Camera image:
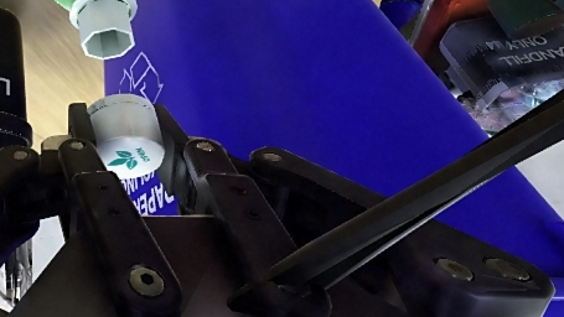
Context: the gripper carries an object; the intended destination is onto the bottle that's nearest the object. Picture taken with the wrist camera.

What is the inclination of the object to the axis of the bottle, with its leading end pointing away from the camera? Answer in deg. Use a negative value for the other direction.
13

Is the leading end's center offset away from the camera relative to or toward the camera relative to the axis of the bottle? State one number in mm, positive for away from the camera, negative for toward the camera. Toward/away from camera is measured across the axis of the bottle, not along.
6
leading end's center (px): x=118, y=116
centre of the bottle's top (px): x=108, y=44
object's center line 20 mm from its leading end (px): x=126, y=158
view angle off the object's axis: 52 degrees
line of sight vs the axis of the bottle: 54 degrees

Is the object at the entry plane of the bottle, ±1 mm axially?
no
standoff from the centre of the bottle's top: 33 mm
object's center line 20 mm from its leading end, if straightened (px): x=125, y=163
